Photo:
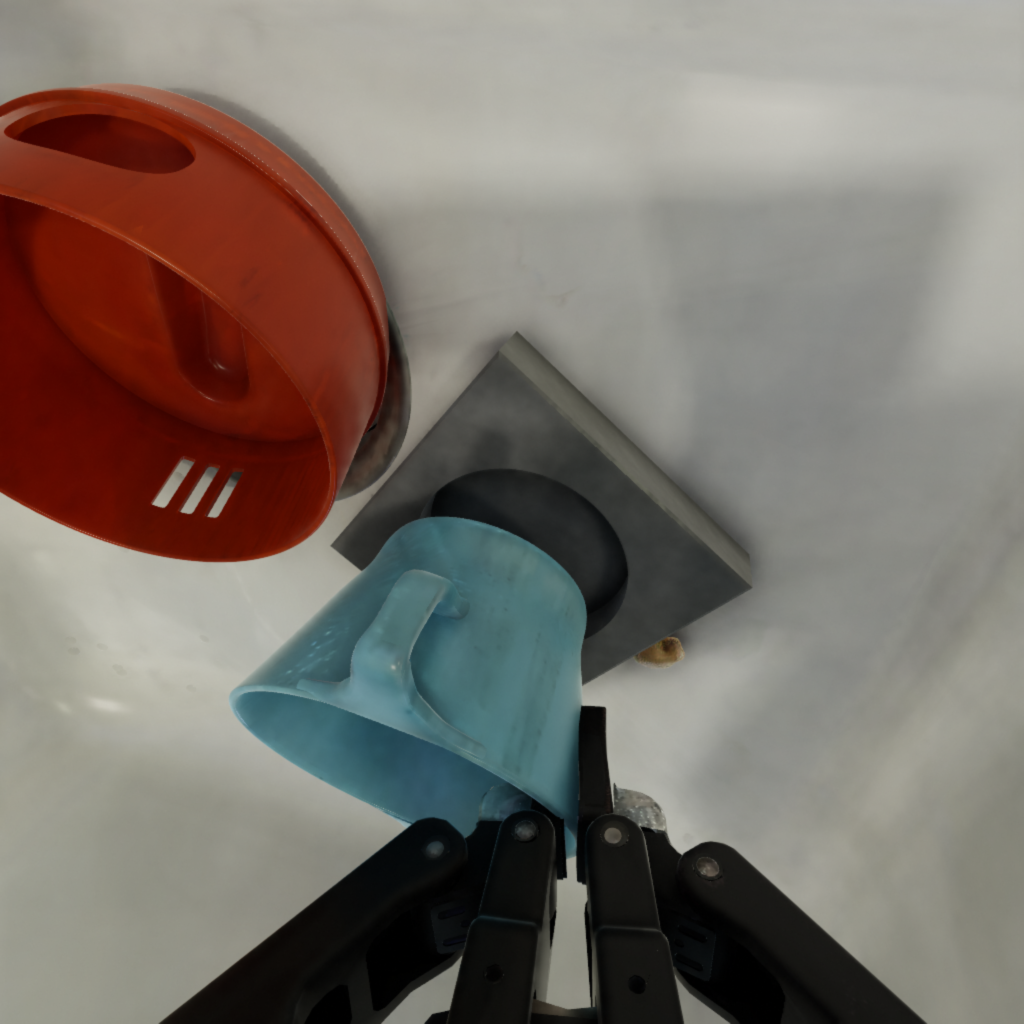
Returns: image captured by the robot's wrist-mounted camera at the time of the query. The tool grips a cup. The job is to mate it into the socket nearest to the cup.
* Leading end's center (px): (487, 582)
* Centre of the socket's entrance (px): (517, 566)
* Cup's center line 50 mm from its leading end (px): (424, 727)
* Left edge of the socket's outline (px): (418, 520)
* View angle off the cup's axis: 60°
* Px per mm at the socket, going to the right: 3.0
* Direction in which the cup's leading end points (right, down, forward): [0.32, -0.73, 0.60]
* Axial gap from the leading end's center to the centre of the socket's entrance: 9.1 mm
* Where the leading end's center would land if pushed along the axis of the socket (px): (495, 565)
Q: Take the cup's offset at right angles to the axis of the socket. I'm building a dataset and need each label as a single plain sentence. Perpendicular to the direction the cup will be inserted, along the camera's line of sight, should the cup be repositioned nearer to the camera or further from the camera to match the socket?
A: It should be repositioned nearer to the camera.
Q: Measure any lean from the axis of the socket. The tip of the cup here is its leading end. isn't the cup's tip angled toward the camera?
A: yes
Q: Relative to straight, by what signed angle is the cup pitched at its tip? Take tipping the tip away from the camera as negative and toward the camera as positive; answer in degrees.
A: +18°
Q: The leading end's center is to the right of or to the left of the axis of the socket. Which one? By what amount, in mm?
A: Left, 7.0 mm
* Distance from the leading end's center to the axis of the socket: 8.0 mm
